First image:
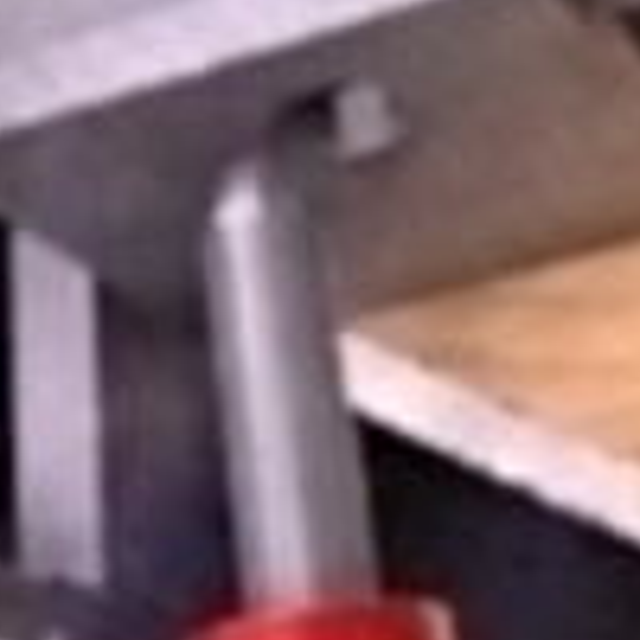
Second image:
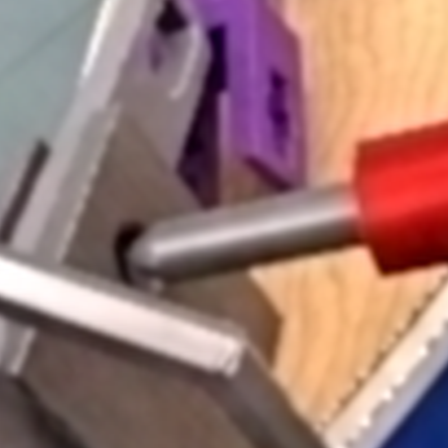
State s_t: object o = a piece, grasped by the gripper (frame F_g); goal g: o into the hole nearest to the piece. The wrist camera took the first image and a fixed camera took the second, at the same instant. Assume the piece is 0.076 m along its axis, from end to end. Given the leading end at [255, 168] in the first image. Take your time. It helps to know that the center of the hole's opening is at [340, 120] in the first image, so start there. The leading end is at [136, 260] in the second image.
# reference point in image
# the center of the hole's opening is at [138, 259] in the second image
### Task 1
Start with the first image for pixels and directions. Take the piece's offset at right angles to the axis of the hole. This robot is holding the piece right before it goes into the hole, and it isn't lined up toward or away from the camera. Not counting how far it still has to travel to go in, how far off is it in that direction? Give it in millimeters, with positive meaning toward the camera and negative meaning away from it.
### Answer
+1.8 mm
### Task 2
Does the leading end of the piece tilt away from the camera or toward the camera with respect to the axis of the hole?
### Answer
Toward
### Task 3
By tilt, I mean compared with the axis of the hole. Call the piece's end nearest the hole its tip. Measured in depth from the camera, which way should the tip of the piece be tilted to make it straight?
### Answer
Away from the camera
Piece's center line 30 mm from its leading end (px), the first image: [308, 576]
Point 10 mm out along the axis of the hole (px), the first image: [353, 244]
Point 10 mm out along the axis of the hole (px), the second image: [198, 242]
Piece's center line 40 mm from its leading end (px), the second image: [428, 198]
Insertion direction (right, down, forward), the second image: [-0.74, 0.24, 0.63]
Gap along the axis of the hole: 4.1 mm
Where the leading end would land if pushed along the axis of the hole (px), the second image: [112, 266]
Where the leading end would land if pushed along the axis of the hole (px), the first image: [252, 117]
